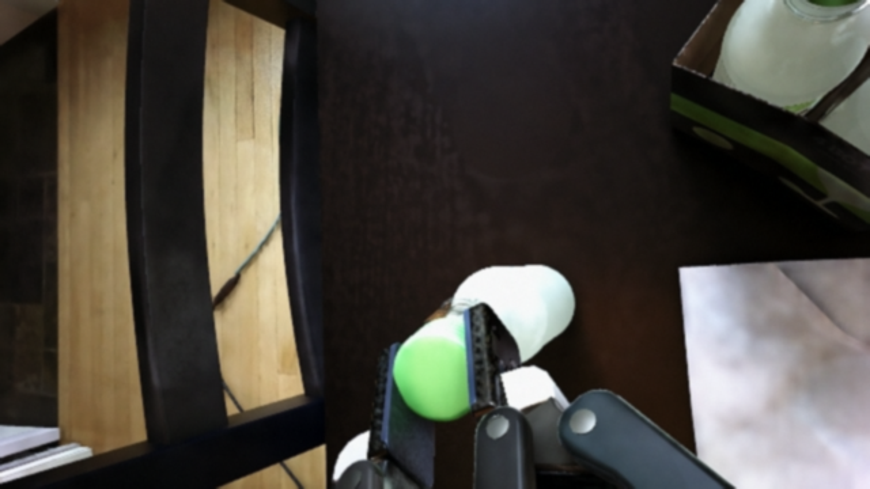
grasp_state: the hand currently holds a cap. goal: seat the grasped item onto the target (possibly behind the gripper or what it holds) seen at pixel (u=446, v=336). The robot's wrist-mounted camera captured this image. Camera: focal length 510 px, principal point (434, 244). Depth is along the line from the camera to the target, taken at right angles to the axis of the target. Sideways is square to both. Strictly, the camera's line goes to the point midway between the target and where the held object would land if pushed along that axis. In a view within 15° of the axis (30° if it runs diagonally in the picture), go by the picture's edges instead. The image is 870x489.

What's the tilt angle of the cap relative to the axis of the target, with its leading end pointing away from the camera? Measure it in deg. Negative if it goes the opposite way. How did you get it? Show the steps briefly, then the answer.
Leading end at (452, 358)
10 mm back along its center line: (443, 368)
If it were straight, that would be at (439, 364)
The difference has a component of 1.7 px towards the camera
At about 3.22 px/mm, that's 1.7 / 3.22 = 0.5 mm
Its rear end leans asin(0.5 / 10) = 3° that way, so its leading end points away from the camera
=> 3

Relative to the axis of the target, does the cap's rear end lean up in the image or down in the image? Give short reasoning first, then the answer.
Leading end at (452, 358)
10 mm back along its center line: (443, 368)
If it were straight, that would be at (439, 364)
The difference has a component of 5.4 px down in the image
At about 3.63 px/mm, that's 5.4 / 3.63 = 1.5 mm
Its rear end leans asin(1.5 / 10) = 9° that way, so its leading end points up in the image
=> down

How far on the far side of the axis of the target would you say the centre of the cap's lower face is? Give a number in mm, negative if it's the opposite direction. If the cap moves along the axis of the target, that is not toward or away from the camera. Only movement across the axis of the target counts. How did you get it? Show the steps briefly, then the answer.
Leading end at (452, 358), target at (446, 336)
Gap along the axis ≈ 30.0 mm
Pushed straight on, it lands at (483, 342)
Its miss has a component of 31.8 px towards the camera
Scale that way ≈ 2.58 px/mm
Offset = 31.8 / 2.58 = 12.3 mm
=> -12.3

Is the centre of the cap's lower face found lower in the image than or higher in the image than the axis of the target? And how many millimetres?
lower, 7.1 mm

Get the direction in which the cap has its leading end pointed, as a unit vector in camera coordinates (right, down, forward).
[0.29, -0.09, 0.95]

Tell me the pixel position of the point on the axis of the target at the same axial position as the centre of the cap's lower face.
(409, 350)
